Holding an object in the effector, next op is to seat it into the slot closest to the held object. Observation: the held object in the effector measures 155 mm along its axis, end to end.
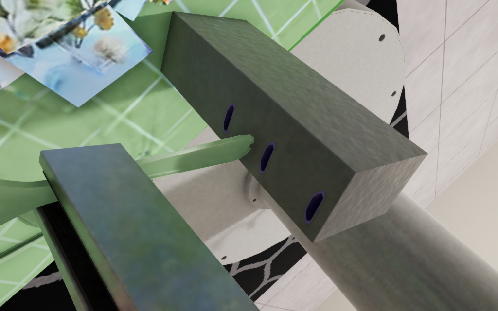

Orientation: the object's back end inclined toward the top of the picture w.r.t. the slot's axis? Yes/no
no

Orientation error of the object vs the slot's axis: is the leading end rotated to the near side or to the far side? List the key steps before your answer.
If it were straight, the object would be seen about 51° from end-on
It's seen about 40° from end-on
Its back end leans 51 - 40 = 11° to the near side, so its leading end points to the far side
=> far side

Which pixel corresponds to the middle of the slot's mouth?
x=266, y=157

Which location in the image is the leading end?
x=250, y=144

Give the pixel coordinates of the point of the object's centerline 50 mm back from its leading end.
x=165, y=164

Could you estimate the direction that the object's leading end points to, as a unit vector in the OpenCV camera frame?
[0.63, -0.17, 0.76]

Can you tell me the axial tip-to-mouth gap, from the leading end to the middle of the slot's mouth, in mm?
9.0 mm

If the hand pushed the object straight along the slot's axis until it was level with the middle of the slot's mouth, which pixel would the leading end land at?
x=265, y=142
